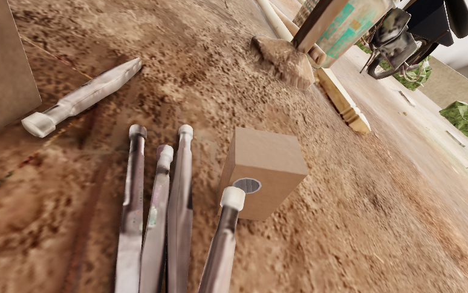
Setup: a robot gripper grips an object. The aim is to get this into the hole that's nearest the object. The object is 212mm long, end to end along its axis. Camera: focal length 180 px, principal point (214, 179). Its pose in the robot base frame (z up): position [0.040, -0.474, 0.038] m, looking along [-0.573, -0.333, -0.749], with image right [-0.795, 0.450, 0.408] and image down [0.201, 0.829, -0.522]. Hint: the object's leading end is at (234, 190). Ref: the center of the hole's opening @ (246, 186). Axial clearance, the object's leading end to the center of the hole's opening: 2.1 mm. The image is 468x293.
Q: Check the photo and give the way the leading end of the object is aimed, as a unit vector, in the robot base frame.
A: [-0.66, -0.74, 0.13]

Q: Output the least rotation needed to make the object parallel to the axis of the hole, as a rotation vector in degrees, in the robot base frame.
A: [6, -4, 8]

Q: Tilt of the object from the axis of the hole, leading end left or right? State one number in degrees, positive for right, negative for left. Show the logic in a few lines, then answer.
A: Leading end at (234, 190)
50 mm back along its center line: (222, 245)
If it were straight, that would be at (234, 245)
The difference has a component of 11.9 px left
At about 1.29 px/mm, that's 11.9 / 1.29 = 9.2 mm
Its tail end leans asin(9.2 / 50) = 11° that way, so its leading end points right
So: 11

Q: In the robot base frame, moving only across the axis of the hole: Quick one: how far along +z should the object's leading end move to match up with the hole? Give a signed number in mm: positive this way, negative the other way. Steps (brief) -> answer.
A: Move right ≈ 10.9 mm, along [-0.71, 0.48, 0.52]
Move farther from the camera ≈ -4.2 mm, along [-0.43, 0.29, -0.85]
z: 10.9 × 0.52 + -4.2 × -0.85 = 9.2 mm
So: 9.2

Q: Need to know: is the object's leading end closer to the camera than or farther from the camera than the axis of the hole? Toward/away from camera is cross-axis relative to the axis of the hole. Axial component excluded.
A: farther

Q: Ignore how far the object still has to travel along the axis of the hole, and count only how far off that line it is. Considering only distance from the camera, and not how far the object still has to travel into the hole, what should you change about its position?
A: Move it closer to the camera

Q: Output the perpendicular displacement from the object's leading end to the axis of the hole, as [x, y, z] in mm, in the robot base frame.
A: [-5.9, 4.0, 9.3]

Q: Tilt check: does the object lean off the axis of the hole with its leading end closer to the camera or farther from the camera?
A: closer

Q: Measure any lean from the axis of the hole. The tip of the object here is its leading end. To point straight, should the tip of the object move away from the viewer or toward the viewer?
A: away
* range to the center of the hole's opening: 16.7 cm
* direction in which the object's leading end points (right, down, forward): [0.25, -0.82, 0.52]
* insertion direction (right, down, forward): [0.07, -0.80, 0.60]
